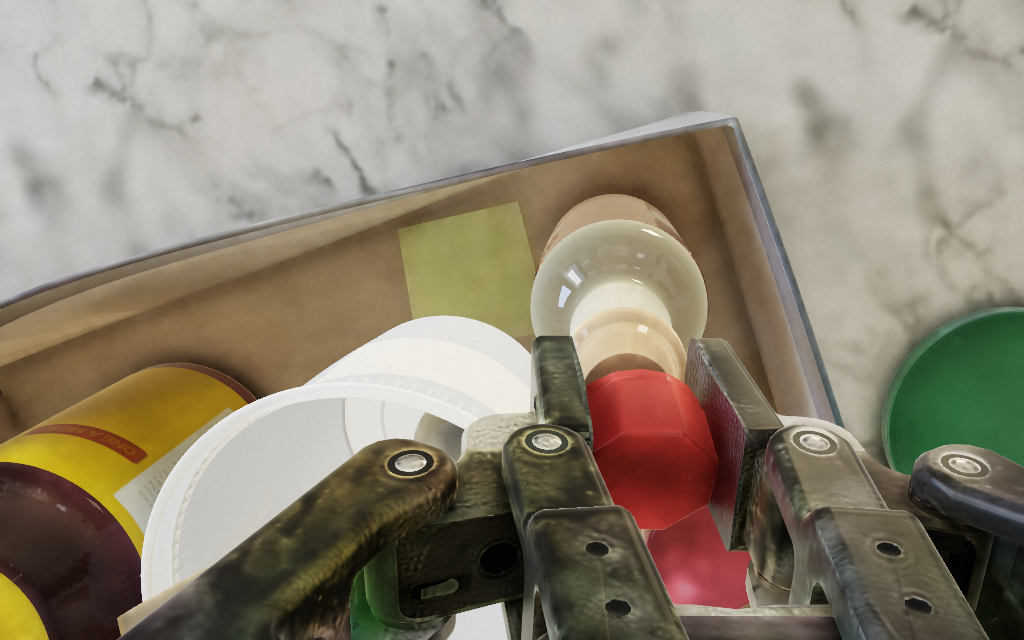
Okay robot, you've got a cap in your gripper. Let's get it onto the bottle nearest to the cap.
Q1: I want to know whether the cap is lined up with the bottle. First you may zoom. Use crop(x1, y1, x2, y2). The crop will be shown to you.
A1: crop(510, 290, 740, 520)
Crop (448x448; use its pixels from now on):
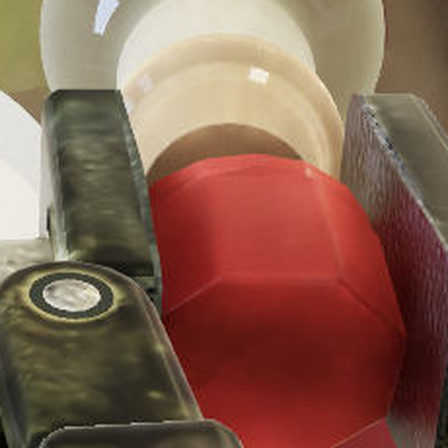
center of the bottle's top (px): (228, 210)
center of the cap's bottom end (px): (239, 253)
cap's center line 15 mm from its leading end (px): (263, 379)
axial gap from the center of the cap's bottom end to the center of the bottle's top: 0.0126 m
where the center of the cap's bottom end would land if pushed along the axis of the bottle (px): (234, 212)
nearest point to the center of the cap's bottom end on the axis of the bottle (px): (233, 252)
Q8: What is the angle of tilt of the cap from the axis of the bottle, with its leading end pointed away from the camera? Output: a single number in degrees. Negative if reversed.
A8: -26
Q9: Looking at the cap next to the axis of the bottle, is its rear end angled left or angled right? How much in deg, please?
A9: right, 3°
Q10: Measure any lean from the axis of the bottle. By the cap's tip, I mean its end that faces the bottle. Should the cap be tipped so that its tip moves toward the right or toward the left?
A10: Its tip should move toward the right.
